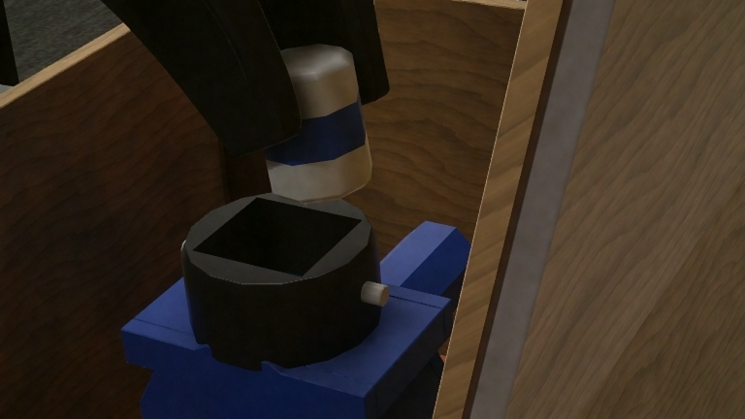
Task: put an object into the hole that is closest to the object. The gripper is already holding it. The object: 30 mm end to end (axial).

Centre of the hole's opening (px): (278, 235)
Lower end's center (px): (324, 186)
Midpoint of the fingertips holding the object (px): (313, 117)
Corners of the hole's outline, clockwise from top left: (191, 250), (256, 196), (363, 220), (301, 277)
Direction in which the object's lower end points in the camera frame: [0.17, 0.91, 0.38]
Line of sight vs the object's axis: 69°
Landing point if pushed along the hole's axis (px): (330, 256)
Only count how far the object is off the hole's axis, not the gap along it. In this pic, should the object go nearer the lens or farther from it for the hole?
Farther
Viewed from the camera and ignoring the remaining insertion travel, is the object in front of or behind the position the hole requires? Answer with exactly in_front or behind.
in_front
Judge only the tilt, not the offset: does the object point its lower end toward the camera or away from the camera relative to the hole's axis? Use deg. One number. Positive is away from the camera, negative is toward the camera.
-6
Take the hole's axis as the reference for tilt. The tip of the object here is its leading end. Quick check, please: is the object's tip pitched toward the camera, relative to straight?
Yes
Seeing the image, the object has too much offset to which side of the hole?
The right
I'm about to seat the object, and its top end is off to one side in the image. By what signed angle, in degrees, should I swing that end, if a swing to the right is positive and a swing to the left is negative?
6°
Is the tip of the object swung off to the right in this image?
Yes.
